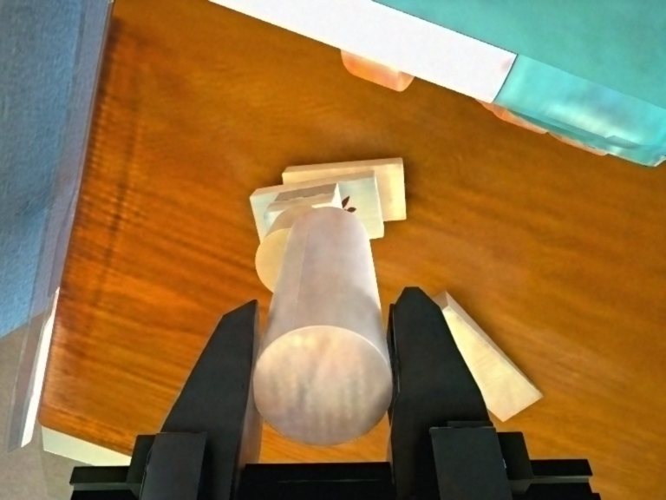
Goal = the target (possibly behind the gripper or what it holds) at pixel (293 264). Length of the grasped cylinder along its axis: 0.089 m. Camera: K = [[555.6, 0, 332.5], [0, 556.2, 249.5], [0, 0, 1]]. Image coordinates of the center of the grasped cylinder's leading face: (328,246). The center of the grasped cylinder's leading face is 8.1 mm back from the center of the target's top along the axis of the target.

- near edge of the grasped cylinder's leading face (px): (341,208)
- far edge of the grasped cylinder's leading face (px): (315,282)
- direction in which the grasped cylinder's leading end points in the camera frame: [0.01, -0.35, 0.94]
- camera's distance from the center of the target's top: 21.3 cm
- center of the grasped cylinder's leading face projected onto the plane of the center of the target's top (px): (330,238)
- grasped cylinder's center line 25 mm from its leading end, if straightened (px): (320,274)
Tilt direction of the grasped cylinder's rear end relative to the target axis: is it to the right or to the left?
right
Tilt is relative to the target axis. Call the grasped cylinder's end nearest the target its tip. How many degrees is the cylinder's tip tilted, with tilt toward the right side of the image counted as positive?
-4°
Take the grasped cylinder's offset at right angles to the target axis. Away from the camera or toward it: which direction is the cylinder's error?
Toward the camera.
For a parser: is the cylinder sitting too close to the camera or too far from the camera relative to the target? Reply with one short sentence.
It is too close to the camera.
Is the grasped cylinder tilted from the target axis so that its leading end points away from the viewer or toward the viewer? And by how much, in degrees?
away, 3 degrees
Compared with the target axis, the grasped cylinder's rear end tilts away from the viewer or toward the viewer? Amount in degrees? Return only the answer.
toward, 3 degrees
